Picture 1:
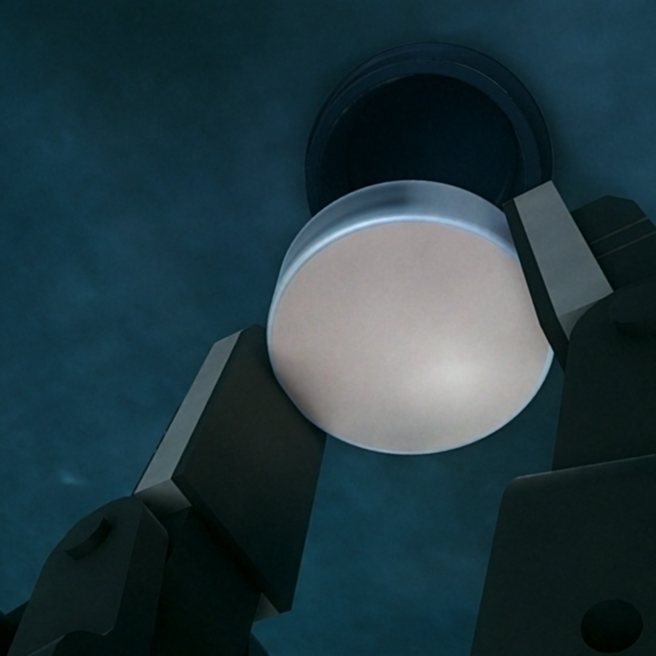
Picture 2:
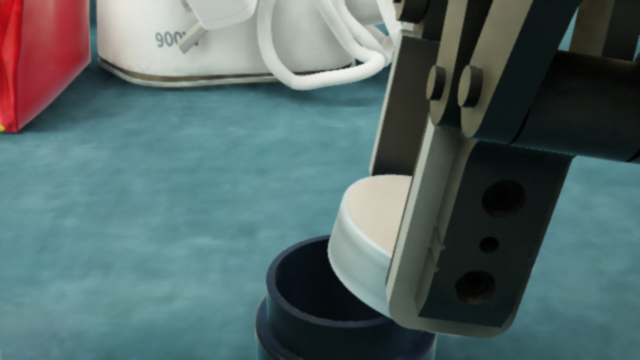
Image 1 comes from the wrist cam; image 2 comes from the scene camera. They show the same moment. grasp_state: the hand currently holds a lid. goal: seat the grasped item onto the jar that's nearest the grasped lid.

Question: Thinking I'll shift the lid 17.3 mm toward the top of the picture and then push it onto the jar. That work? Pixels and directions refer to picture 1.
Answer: Not yet. Swing the lid's rear end 7° left and 12° toward the top of the picture, pivoting on its leading end. Then make that move, and push it straight on.
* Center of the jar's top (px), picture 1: x=418, y=183
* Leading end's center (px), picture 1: x=407, y=304
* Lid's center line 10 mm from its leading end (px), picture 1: x=408, y=340
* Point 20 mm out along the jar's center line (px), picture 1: x=405, y=207
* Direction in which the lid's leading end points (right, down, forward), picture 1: [0.07, -0.53, 0.84]
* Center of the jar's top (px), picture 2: x=346, y=275
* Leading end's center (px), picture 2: x=420, y=272
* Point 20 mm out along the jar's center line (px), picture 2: x=348, y=197
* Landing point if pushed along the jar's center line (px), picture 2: x=418, y=299
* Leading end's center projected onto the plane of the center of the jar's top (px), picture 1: x=411, y=291
